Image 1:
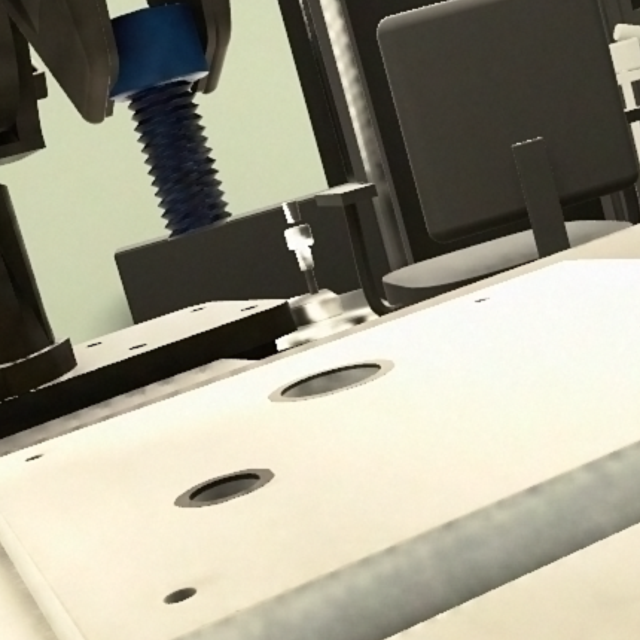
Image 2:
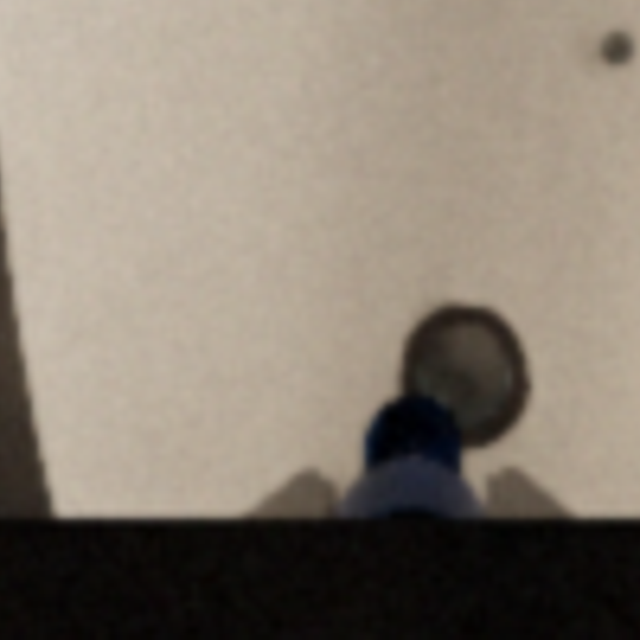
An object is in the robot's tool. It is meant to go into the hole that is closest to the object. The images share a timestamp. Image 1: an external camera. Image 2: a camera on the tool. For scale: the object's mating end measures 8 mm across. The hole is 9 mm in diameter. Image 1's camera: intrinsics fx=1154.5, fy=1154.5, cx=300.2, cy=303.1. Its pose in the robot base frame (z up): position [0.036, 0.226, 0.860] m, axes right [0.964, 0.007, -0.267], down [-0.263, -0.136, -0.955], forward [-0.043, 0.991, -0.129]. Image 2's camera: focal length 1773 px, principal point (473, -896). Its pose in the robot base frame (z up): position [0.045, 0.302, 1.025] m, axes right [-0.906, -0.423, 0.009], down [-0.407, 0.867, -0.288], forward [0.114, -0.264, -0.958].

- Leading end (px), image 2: (412, 447)
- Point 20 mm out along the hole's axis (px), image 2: (465, 468)
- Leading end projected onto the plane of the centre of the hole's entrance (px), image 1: (273, 482)
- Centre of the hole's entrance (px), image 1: (224, 487)
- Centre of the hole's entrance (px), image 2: (464, 376)
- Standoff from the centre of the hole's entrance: 31.6 mm
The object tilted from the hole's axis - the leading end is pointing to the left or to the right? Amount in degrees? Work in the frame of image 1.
Right, 1°
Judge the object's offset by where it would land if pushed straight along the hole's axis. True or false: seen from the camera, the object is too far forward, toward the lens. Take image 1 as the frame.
True
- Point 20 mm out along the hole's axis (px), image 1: (179, 333)
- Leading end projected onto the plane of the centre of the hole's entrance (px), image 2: (420, 308)
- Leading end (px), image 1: (201, 230)
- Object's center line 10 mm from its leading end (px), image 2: (411, 507)
